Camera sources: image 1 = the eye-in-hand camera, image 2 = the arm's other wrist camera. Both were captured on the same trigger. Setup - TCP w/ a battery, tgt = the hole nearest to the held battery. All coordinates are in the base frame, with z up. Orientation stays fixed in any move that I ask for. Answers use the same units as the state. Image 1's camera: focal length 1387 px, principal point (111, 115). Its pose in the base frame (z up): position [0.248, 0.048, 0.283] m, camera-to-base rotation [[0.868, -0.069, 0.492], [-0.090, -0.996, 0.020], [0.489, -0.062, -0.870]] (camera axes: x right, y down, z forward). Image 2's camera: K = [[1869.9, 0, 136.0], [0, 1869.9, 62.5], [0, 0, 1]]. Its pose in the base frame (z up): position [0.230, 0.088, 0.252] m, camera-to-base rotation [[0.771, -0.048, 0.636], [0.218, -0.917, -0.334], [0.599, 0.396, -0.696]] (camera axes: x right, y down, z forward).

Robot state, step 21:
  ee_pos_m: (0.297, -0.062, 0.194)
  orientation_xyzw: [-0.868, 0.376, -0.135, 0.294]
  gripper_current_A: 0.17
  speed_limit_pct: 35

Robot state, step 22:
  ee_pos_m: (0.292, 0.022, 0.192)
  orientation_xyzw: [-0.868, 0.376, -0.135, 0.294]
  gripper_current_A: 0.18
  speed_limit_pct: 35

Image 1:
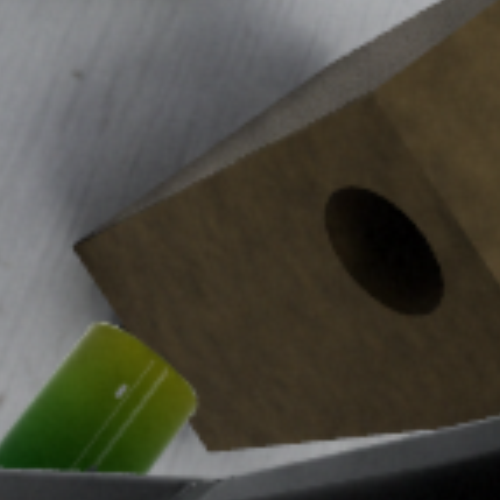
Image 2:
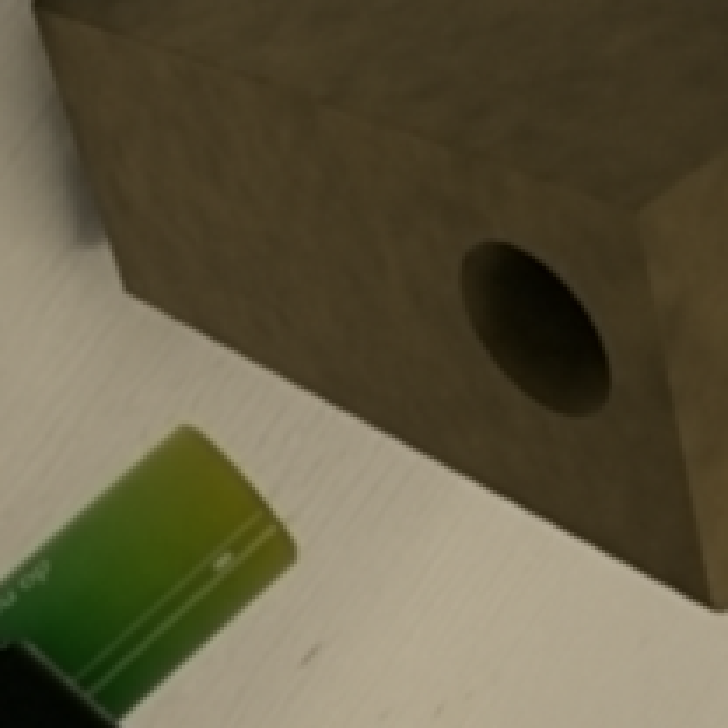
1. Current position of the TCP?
(0.292, 0.022, 0.192)
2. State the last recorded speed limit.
35%
